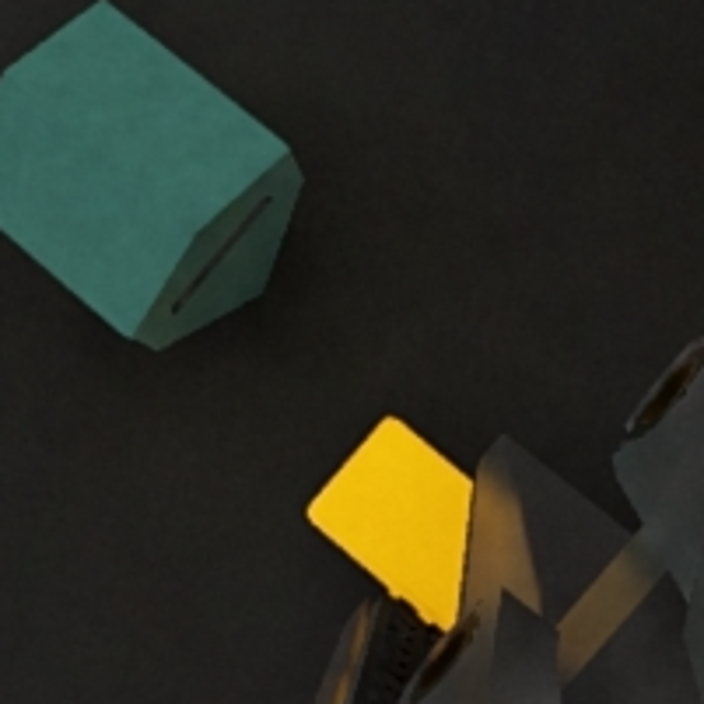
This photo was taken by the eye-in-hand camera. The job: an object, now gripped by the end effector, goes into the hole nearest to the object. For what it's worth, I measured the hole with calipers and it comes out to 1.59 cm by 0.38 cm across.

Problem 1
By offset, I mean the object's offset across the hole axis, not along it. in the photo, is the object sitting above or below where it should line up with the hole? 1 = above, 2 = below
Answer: 2
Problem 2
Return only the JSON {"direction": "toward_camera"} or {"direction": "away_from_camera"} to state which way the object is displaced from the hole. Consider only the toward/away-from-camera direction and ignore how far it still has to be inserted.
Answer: {"direction": "away_from_camera"}
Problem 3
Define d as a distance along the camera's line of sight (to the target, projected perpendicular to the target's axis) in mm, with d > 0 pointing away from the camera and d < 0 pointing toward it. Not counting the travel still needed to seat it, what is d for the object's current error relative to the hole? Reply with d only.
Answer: 3.0
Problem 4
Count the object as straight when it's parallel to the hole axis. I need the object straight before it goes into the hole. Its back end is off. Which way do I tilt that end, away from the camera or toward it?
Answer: Away from the camera.
